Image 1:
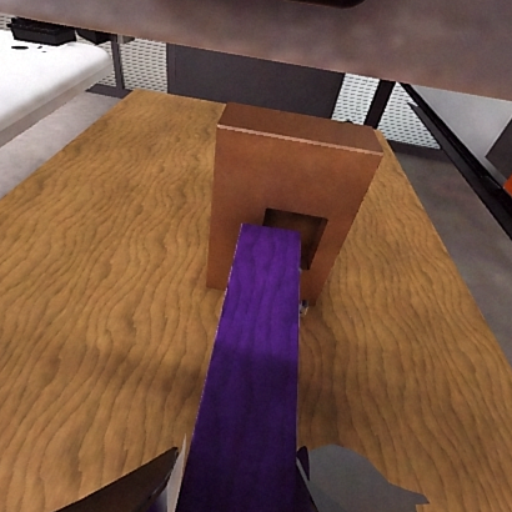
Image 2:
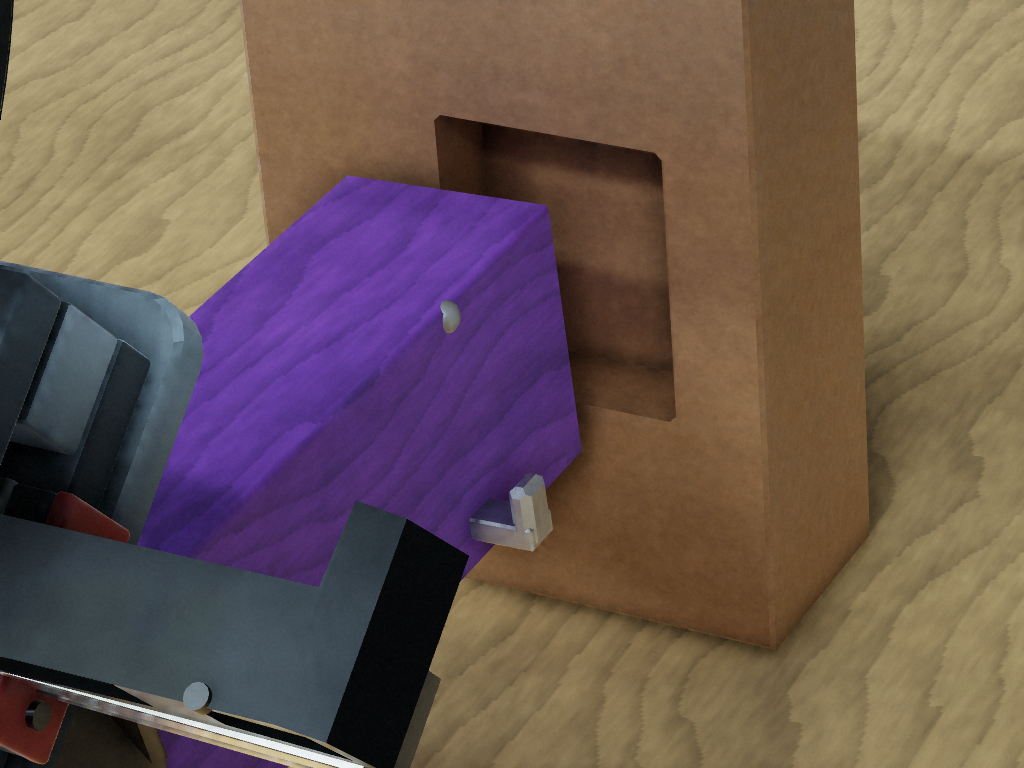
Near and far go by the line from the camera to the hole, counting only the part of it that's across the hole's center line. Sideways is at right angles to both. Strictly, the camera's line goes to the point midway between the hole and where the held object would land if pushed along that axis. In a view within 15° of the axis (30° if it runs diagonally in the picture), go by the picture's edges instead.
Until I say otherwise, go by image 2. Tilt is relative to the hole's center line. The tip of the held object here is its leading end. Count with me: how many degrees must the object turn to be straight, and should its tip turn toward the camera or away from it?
2 degrees, away from the camera.
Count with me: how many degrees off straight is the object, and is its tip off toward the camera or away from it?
2 degrees, toward the camera.
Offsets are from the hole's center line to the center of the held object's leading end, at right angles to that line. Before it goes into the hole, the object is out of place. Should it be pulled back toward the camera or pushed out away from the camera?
Pulled back
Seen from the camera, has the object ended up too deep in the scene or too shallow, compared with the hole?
Too deep
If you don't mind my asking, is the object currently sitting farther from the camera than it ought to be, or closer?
farther
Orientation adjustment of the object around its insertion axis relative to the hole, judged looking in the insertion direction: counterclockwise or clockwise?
clockwise
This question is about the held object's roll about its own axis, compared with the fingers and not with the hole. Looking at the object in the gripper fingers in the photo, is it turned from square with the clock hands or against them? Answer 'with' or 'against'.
against
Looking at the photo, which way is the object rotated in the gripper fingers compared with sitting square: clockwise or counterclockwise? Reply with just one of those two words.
counterclockwise
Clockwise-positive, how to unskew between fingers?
+3°
